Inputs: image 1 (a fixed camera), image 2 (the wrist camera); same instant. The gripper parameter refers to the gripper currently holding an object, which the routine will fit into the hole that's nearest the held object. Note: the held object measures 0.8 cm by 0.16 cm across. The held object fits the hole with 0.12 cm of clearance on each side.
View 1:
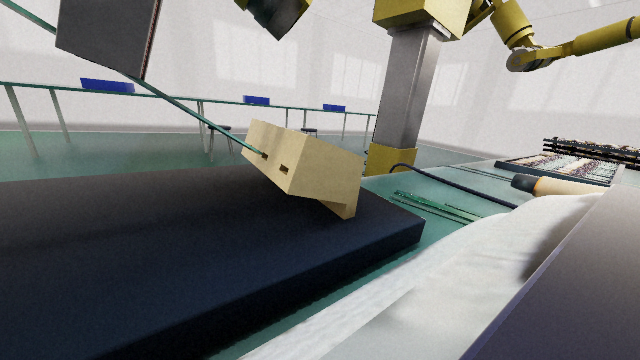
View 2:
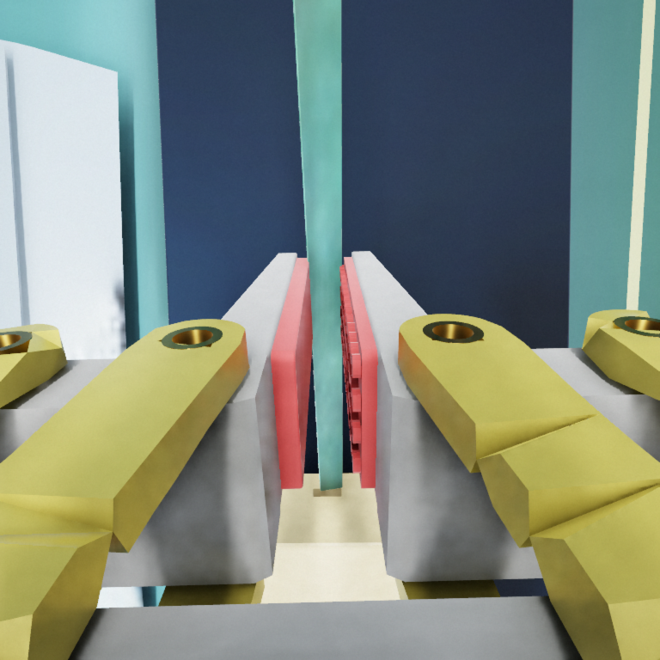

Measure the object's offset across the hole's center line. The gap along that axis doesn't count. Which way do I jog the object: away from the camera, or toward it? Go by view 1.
toward

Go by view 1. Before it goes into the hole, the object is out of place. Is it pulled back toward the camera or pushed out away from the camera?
Pushed out

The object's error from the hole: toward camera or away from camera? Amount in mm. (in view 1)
Away from camera, 1 mm.

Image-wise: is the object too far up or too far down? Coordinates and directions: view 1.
Too far up

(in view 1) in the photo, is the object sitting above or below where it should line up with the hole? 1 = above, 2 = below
1

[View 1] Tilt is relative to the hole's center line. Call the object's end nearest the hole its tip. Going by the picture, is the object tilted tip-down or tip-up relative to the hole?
tip-down

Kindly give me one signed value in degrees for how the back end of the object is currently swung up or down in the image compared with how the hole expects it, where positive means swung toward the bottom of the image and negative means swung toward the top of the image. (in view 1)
-15°

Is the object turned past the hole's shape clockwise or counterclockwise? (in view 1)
counterclockwise

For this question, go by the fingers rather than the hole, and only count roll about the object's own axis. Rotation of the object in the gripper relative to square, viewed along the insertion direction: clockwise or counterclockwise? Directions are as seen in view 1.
Counterclockwise
